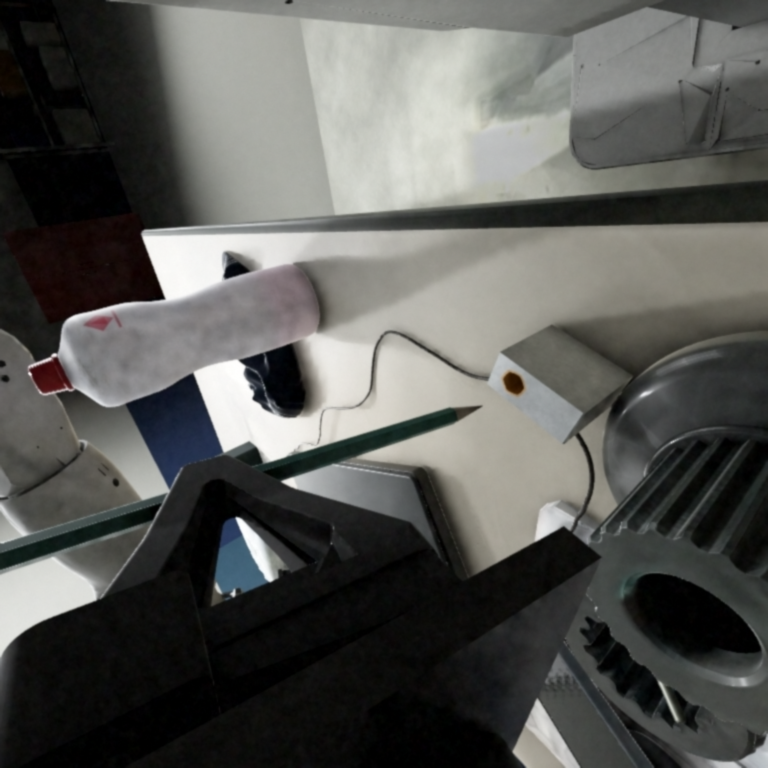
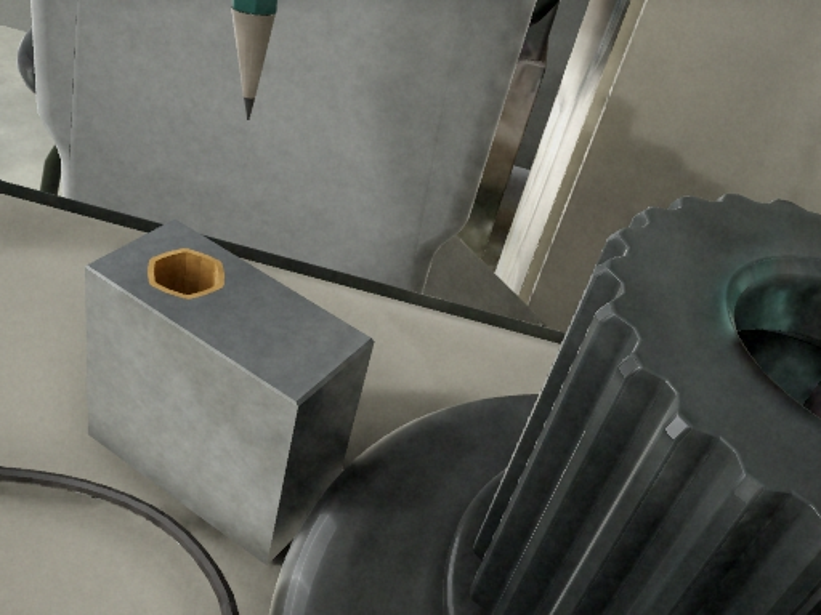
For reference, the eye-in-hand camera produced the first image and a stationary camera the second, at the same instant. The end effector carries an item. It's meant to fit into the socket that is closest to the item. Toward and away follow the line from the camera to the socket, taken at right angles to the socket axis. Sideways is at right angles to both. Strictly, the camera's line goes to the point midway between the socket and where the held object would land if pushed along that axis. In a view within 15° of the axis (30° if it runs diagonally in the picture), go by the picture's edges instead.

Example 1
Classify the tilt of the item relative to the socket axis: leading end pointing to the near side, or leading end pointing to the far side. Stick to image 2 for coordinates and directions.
Near side
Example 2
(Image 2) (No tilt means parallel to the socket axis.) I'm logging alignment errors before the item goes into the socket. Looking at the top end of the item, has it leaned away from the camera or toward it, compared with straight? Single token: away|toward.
away
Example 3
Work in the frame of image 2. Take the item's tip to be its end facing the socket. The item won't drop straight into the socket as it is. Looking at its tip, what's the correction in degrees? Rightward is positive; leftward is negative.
-3°
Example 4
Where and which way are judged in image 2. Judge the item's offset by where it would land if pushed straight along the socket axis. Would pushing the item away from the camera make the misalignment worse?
Yes
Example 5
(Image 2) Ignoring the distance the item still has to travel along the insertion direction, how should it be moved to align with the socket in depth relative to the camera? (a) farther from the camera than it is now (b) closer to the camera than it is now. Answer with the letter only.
b
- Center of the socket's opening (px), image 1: (513, 383)
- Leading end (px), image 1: (482, 405)
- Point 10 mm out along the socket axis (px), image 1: (500, 390)
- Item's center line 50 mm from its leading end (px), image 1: (389, 435)
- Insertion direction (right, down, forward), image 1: [0.77, -0.37, 0.51]
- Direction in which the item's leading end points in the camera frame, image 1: [0.84, -0.20, 0.50]
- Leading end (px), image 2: (248, 119)
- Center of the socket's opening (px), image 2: (186, 272)
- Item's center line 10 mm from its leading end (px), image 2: (251, 60)
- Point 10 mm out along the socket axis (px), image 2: (189, 229)
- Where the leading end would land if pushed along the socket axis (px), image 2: (231, 269)
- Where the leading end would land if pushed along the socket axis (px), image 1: (525, 379)
